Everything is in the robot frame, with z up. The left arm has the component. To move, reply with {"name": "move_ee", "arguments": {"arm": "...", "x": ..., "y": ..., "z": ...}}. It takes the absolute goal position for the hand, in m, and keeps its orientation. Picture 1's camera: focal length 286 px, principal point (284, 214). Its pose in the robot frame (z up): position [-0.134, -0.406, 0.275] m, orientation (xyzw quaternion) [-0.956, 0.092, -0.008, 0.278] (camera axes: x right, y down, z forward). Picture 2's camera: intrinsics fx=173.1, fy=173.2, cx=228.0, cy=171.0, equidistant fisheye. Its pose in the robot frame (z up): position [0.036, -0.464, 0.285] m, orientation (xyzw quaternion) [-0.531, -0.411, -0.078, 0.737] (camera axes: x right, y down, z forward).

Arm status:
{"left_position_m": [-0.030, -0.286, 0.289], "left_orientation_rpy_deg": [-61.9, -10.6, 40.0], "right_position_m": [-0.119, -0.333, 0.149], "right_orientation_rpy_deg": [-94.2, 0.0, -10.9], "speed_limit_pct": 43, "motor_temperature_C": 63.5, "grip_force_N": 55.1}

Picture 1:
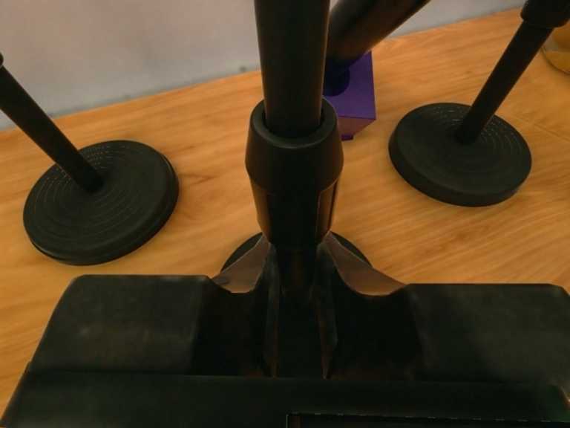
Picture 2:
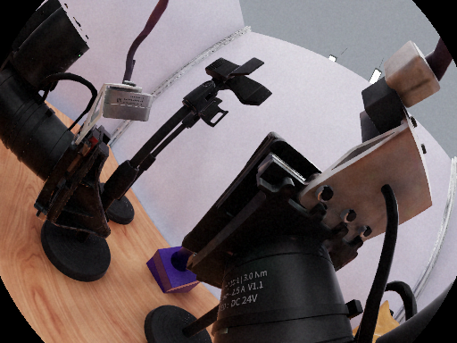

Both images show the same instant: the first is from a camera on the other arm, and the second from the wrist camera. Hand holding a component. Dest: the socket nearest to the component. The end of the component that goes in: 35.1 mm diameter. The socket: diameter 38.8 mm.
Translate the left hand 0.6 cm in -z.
{"name": "move_ee", "arguments": {"arm": "left", "x": -0.030, "y": -0.286, "z": 0.283}}
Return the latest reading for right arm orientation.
[-94.2, 0.0, -10.9]
